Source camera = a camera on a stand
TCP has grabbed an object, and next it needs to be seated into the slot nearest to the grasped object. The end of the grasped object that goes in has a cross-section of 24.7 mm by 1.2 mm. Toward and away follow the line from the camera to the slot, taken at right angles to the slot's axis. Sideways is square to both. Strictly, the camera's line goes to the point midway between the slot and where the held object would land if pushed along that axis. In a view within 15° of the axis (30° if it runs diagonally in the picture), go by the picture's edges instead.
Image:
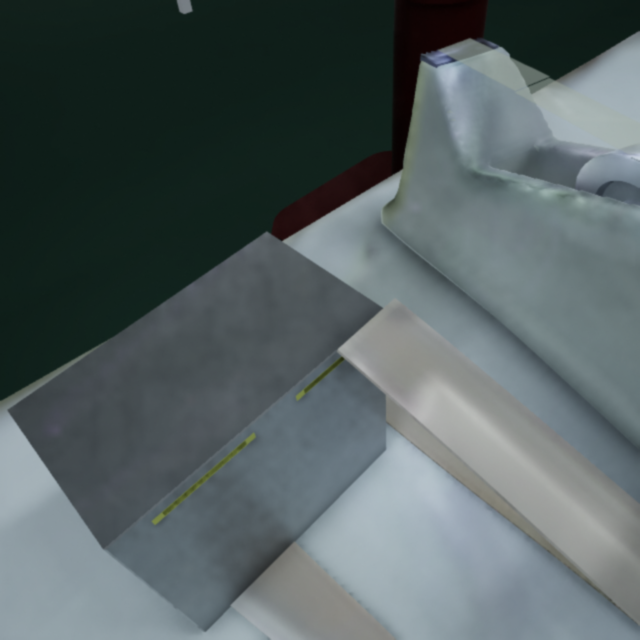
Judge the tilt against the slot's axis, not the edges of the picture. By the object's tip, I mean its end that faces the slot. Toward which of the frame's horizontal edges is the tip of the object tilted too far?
Toward the top edge
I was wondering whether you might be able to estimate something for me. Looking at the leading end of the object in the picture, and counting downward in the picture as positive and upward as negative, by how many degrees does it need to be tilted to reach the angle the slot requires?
+5°
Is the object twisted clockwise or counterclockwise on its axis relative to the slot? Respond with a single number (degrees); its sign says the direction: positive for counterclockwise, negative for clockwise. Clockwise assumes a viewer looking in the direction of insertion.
-6
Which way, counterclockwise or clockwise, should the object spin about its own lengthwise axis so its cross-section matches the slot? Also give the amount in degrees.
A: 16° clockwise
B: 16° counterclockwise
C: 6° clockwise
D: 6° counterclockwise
D
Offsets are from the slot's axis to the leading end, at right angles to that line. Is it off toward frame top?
Yes
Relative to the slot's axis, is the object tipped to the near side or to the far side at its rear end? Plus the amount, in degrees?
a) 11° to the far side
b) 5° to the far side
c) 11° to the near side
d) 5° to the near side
a
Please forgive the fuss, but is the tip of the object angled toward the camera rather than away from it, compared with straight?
Yes
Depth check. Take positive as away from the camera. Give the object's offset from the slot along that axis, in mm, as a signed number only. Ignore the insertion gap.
-5.6
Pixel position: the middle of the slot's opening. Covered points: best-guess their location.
x=337, y=362
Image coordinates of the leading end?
x=365, y=322
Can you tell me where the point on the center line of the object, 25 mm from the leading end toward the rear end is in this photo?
x=437, y=383
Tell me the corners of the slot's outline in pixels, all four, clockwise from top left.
x=303, y=389, x=368, y=333, x=368, y=338, x=304, y=393
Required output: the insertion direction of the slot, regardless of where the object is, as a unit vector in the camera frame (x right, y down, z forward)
[-0.69, -0.51, 0.51]
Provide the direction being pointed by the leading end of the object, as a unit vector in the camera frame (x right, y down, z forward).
[-0.71, -0.62, 0.34]
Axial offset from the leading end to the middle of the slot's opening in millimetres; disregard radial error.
2.5 mm
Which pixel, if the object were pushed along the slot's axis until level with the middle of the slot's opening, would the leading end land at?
x=358, y=317
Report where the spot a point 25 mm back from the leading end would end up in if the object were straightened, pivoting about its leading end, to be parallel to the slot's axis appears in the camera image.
x=440, y=374
